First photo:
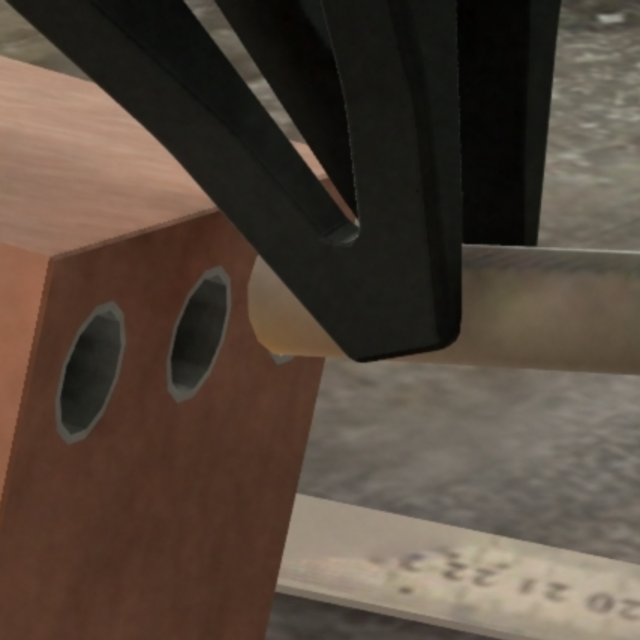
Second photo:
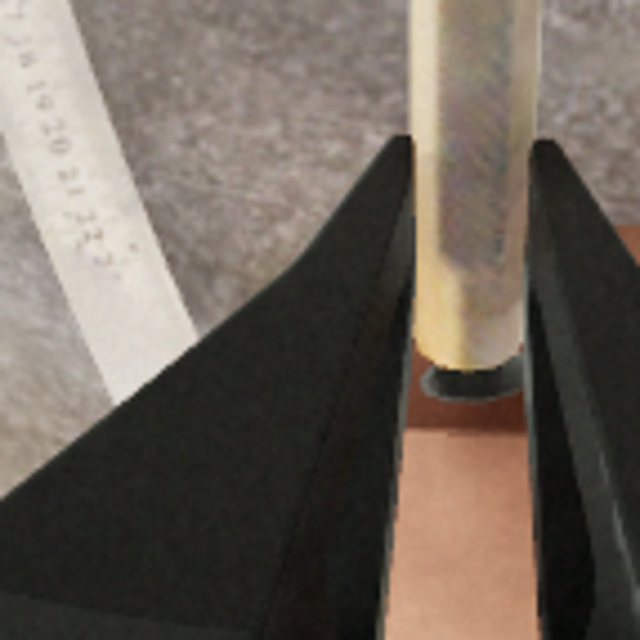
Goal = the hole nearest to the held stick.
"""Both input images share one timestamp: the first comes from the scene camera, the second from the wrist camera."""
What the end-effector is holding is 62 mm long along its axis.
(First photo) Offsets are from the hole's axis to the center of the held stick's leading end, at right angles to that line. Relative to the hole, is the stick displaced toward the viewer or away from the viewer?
Toward the viewer

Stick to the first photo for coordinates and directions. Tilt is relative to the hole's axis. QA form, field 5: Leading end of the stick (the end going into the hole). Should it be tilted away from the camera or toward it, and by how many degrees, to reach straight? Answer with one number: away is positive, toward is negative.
-16°

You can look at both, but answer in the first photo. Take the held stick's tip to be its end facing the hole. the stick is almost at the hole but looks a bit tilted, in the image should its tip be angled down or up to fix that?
its tip should be angled up.

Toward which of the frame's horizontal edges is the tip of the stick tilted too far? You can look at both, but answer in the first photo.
Toward the bottom edge

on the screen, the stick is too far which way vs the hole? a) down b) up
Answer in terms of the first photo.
b

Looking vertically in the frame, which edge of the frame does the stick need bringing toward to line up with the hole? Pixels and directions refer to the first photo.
The bottom edge

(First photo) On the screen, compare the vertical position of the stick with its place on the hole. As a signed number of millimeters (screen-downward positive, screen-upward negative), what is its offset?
-7.1 mm
